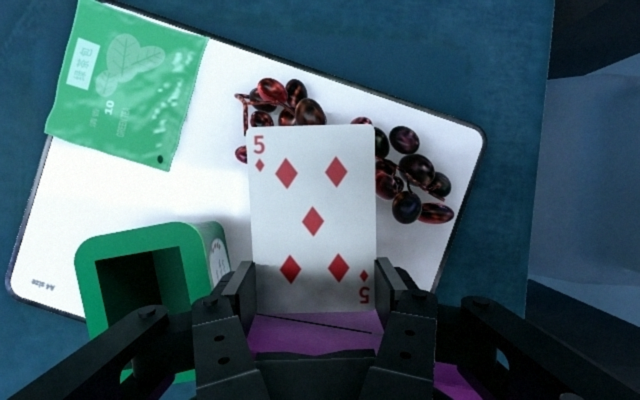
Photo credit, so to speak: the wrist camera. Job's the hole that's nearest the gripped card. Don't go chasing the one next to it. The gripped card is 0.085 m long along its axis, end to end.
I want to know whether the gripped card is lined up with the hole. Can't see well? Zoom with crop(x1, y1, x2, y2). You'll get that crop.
crop(170, 70, 500, 400)
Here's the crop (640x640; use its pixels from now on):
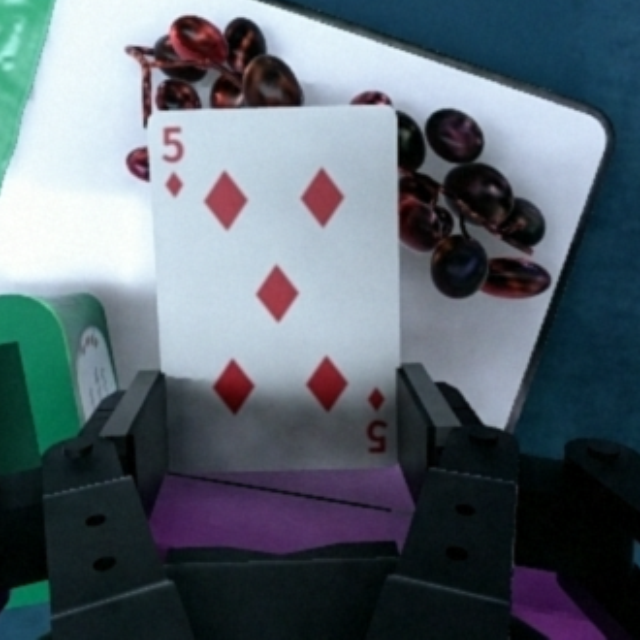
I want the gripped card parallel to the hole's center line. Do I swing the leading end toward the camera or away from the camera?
Toward
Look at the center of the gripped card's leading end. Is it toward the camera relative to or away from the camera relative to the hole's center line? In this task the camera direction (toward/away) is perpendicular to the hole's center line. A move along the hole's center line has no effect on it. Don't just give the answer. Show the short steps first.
Leading end at [284, 470], hole at [279, 491]
Gap along the axis ≈ 8.2 mm
Pushed straight in, it lands at [278, 503]
Its miss has a component of 12.2 px toward the camera
Scale that way ≈ 1.8 px/mm
Offset = 12.2 / 1.8 = 6.8 mm
Answer: Toward
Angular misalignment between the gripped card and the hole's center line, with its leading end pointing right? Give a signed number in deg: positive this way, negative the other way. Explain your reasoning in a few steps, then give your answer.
Leading end at [284, 470]
50 mm back along its center line: [277, 262]
If it were straight, that would be at [319, 264]
The difference has a component of 41.6 px left
At about 4.29 px/mm, that's 41.6 / 4.29 = 9.7 mm
Its rear end leans asin(9.7 / 50) = 11° that way, so its leading end points right
Answer: 11
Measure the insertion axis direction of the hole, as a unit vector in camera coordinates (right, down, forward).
[-0.17, 0.98, 0.05]
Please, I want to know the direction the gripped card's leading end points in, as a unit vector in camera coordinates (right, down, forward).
[0.03, 0.99, 0.11]
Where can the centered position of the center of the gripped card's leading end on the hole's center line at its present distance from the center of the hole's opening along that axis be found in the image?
[285, 459]
